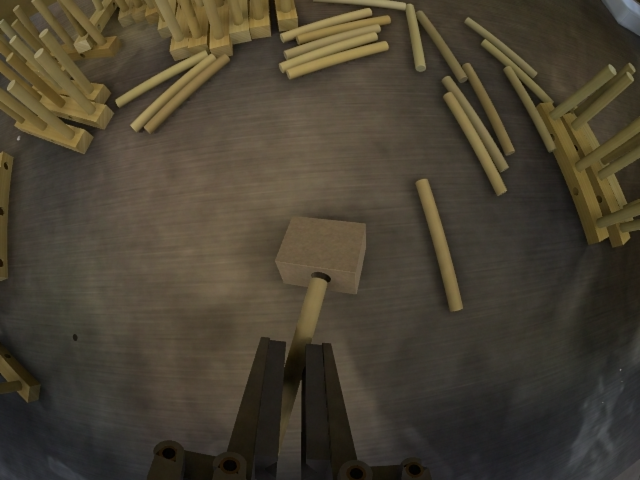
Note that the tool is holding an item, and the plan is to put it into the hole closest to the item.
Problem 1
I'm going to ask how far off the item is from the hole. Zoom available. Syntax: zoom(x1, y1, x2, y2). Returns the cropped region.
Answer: zoom(300, 250, 400, 350)
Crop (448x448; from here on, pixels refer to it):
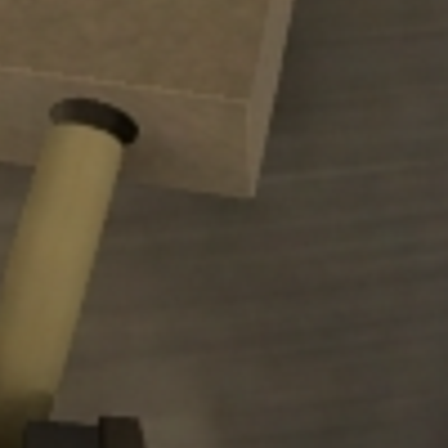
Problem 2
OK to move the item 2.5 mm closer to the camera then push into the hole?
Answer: Not yet. That move goes the wrong way. Tilt the item's tail end 8° closer to the camera, pivoting on its leading end. Move the item 2.5 mm farther from the camera. Then guide it straight in.
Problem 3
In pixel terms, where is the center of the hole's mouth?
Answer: (94, 123)
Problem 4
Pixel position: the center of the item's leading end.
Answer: (86, 138)
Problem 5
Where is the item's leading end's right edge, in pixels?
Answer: (124, 148)
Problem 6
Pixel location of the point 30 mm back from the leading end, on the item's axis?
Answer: (17, 377)
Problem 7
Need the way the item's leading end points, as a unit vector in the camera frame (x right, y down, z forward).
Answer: [0.25, -0.84, 0.47]
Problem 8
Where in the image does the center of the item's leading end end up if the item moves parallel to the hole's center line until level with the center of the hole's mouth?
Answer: (93, 112)
